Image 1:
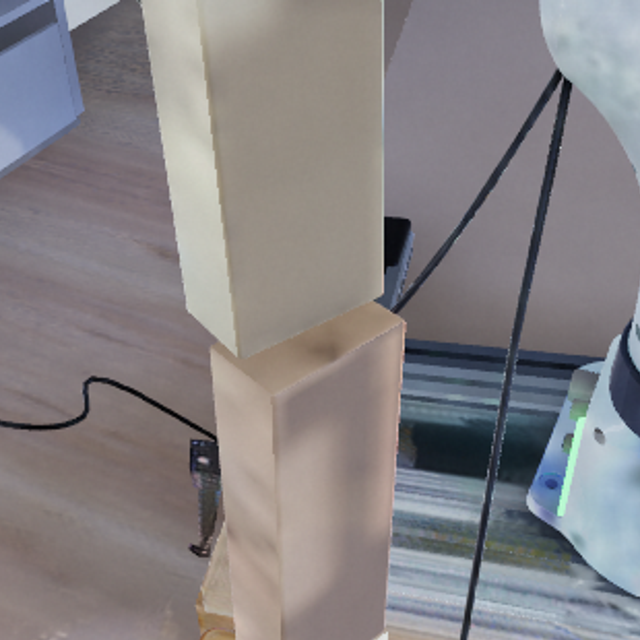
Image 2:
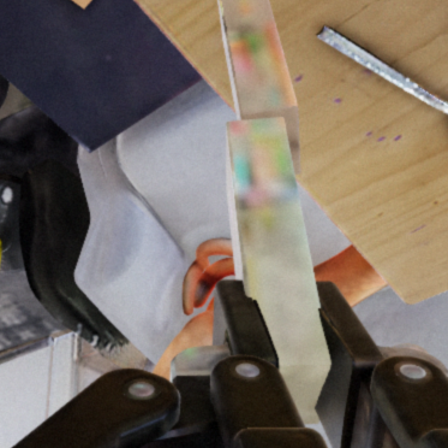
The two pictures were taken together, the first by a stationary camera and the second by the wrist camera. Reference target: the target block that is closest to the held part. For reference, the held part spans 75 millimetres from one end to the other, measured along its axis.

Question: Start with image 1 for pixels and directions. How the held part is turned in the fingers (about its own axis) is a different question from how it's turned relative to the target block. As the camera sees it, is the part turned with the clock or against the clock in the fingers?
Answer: against
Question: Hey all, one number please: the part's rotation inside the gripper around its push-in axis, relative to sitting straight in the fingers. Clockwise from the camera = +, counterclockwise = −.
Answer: -7°
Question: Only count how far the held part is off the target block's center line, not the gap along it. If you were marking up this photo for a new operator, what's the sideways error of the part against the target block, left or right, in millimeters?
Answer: Left, 3.1 mm
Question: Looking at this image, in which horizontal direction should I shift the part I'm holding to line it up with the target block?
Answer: To the right.
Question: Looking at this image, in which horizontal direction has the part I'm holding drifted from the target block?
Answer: To the left.
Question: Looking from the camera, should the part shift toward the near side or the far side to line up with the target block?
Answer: Near side
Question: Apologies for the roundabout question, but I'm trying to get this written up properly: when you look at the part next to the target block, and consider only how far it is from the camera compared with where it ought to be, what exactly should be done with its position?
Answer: Move it closer to the camera
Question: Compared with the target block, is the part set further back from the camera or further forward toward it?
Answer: Further back
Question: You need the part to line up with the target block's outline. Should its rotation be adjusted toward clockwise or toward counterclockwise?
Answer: It should be adjusted toward counterclockwise.
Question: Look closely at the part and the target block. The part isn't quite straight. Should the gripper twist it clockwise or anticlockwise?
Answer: anticlockwise
